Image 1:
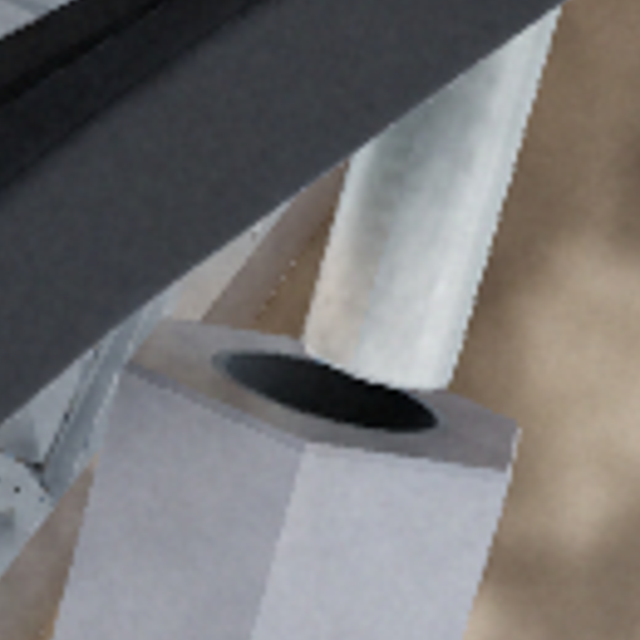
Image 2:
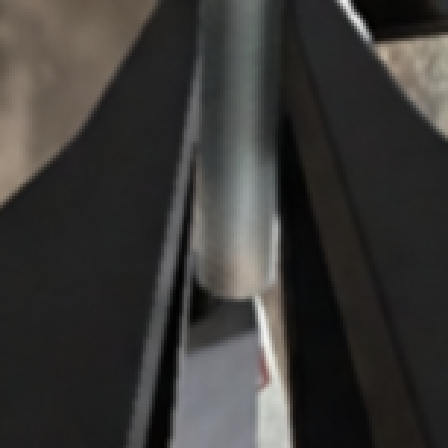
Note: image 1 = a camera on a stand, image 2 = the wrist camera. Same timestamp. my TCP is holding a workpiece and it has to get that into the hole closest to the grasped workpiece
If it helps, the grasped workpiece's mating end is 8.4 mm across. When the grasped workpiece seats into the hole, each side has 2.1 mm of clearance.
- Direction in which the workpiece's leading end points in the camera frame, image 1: [-0.29, 0.90, 0.32]

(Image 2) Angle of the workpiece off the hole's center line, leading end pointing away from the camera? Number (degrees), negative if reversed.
0

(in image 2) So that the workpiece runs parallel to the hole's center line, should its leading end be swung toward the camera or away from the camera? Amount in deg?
0°
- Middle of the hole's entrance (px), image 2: [155, 296]
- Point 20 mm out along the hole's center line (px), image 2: [154, 149]
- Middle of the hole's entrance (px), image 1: [330, 391]
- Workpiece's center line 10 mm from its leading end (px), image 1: [423, 196]
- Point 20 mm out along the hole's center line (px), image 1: [426, 50]
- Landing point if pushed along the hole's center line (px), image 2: [234, 307]

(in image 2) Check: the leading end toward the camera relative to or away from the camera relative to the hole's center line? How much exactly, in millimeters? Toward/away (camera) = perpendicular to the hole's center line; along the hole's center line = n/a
2 mm toward

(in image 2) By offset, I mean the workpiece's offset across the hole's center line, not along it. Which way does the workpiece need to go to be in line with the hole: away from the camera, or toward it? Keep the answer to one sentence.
It needs to go away from the camera.
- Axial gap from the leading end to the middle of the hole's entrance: 4 mm
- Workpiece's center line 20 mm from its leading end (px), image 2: [241, 129]
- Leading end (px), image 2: [235, 282]
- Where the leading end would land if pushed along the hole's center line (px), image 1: [353, 436]
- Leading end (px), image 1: [372, 373]

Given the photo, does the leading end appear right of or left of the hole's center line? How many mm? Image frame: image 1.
2 mm right

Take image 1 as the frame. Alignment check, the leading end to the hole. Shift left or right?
Left
